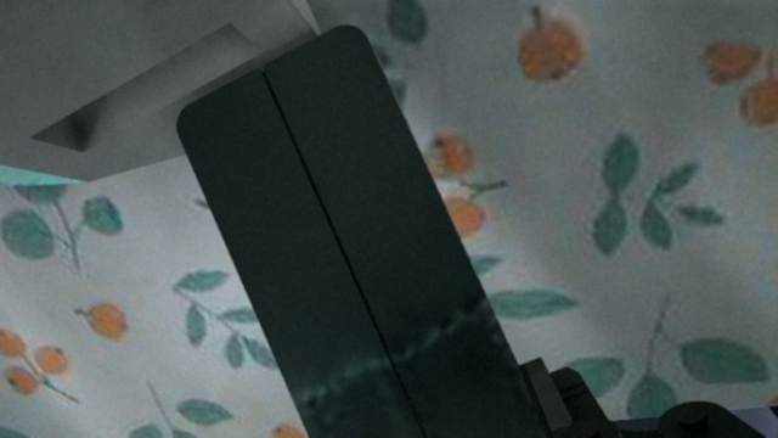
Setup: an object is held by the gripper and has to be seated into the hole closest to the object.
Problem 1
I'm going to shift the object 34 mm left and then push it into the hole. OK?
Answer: Not yet. Tilt the object's rear end 6° to the near side, pivoting on its leading end. Then make that move, and push it straight in.
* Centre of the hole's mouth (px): (149, 93)
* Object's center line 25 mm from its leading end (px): (304, 149)
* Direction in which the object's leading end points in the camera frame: [-0.41, -0.91, 0.05]
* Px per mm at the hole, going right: 3.7
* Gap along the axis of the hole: 5 mm
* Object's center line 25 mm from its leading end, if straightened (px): (302, 147)
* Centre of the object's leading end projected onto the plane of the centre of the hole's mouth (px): (264, 59)
